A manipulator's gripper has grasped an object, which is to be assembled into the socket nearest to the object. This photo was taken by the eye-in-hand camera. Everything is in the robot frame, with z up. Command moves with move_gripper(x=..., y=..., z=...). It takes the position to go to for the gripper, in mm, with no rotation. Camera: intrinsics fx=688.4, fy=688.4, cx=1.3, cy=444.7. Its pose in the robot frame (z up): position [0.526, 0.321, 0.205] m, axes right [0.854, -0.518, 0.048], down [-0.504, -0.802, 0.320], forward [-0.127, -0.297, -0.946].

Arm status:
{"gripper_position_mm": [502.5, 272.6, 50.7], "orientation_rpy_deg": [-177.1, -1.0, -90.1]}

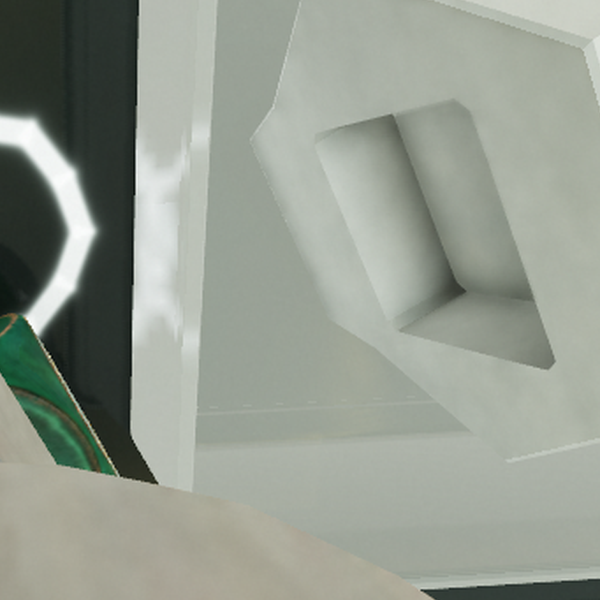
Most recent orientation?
[-177.1, -1.0, -90.1]
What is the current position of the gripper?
[502.5, 272.6, 50.7]
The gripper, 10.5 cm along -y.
move_gripper(x=502.5, y=167.6, z=50.7)
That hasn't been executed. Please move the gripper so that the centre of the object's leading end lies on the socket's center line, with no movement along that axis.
move_gripper(x=502.5, y=268.3, z=58.3)
